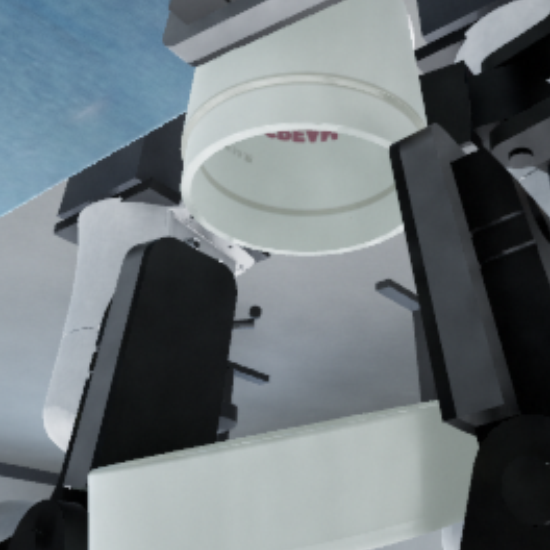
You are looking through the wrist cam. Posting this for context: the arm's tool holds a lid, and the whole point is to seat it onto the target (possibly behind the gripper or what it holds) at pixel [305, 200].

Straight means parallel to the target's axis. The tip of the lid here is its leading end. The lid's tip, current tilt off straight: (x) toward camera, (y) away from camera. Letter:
x
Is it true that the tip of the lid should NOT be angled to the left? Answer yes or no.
yes
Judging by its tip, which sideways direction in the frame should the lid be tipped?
Right
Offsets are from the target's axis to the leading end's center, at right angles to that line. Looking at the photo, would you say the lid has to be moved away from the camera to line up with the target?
Yes
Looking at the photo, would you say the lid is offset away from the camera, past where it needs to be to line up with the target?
No
